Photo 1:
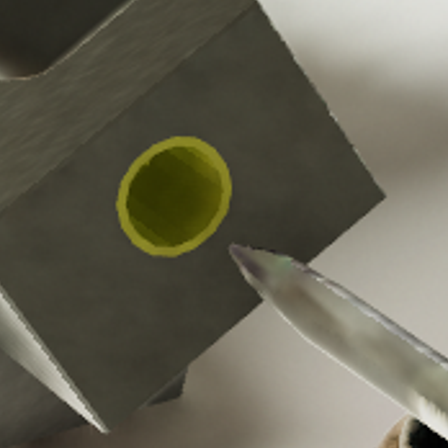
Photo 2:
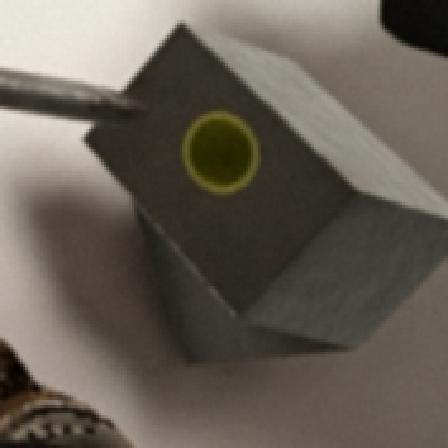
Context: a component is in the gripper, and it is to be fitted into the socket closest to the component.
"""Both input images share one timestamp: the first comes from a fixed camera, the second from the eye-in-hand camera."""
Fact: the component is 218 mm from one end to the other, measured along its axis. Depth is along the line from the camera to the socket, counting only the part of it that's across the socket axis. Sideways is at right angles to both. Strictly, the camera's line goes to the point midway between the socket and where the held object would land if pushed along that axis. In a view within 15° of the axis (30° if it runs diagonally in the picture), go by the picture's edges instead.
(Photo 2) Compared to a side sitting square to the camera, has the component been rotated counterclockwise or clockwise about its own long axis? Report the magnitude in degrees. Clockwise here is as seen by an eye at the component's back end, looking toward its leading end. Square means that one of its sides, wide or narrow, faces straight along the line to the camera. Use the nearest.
30° clockwise
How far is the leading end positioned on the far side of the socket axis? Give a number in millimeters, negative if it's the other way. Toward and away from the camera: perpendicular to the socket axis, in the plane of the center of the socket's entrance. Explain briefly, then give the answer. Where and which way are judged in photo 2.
Photo 2: leading end at [150, 113], socket at [220, 152]
Photo 1: leading end at [231, 248], socket at [174, 196]
Let g be the gap along the axis, d the offset away from photo 2's camera, and s the offset downward in photo 2
s ≈ -2.3 mm
In photo 2 it looks 9.2 mm out along the axis: 0.56 g + 0.83 d + 0.01 s = 9.2
In photo 1 it looks 0.8 mm across the axis (down is positive): 0.98 d - 0.2 s = 0.8
Solving: g = 16.0 mm, d = 0.3 mm
Final answer: +0.3
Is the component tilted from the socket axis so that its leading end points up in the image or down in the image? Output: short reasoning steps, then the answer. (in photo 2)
Leading end at [150, 113]
20 mm back along its center line: [51, 96]
If it were straight, that would be at [55, 82]
The difference has a component of 14.8 px down in the image
At about 7.36 px/mm, that's 14.8 / 7.36 = 2.0 mm
Its back end leans asin(2.0 / 20) = 6° that way, so its leading end points up in the image
Final answer: up
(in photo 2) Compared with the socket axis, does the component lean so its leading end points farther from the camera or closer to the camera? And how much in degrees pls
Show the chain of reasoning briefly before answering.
If it were straight, the component would be seen about 36° from end-on
It's seen about 37° from end-on
Its back end leans 37 - 36 = 1° farther from the camera, so its leading end points closer to the camera
Final answer: 1° closer
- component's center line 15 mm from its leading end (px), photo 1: [322, 311]
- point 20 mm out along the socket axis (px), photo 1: [275, 268]
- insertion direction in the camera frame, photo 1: [-0.54, -0.34, 0.77]
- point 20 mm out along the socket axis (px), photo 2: [130, 123]
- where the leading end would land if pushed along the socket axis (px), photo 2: [221, 136]
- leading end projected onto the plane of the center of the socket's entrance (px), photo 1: [152, 192]
